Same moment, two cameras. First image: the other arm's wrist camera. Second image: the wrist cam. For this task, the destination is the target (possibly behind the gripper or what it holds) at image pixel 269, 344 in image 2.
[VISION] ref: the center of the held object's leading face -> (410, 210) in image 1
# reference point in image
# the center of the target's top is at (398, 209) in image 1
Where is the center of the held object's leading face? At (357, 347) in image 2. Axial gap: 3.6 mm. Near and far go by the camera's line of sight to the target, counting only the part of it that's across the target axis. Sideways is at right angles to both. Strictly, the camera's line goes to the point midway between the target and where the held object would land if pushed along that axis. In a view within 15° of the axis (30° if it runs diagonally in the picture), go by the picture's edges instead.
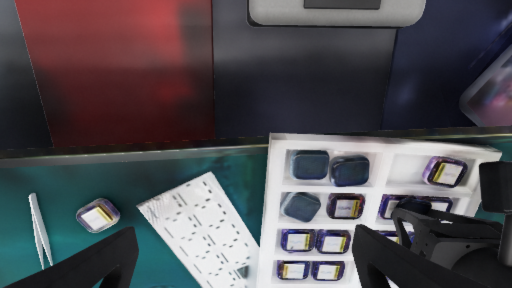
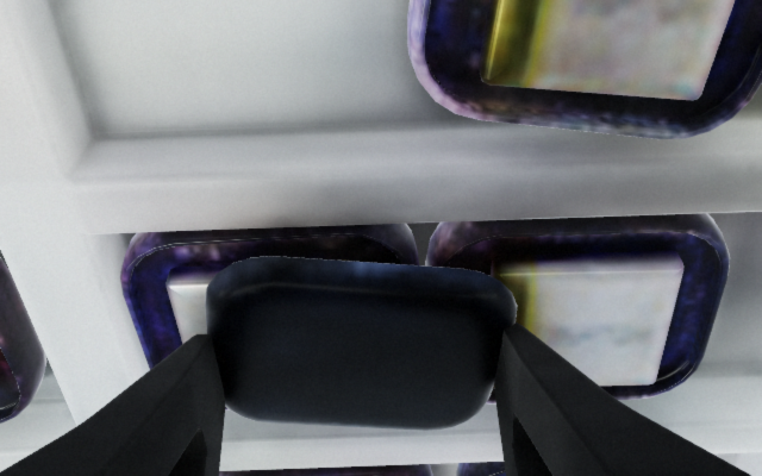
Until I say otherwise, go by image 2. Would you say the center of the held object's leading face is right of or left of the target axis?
right

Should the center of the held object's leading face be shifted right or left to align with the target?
left

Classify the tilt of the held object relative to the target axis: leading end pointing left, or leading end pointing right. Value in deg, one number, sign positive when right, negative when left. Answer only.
-1

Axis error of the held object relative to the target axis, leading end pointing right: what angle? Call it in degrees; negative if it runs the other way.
-1

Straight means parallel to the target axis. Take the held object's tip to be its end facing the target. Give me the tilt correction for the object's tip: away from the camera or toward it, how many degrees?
Away from the camera, 7°

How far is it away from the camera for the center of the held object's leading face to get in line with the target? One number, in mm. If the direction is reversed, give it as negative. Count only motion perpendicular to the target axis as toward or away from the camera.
+4

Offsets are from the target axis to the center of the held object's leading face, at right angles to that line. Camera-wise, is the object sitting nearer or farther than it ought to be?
nearer

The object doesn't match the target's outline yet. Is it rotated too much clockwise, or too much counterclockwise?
It's rotated too much clockwise.
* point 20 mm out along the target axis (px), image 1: (406, 219)
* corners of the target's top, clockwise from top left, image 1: (389, 200), (411, 201), (406, 218), (384, 218)
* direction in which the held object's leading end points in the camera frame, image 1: [-0.03, -0.50, 0.87]
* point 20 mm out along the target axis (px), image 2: (254, 443)
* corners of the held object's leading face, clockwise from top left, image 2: (200, 250), (531, 271), (478, 423), (213, 410)
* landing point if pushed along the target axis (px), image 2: (357, 332)
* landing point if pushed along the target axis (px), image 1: (409, 209)

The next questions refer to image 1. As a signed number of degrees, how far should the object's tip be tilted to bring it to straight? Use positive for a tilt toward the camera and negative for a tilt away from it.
-5°

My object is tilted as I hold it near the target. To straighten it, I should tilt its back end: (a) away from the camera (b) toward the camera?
b
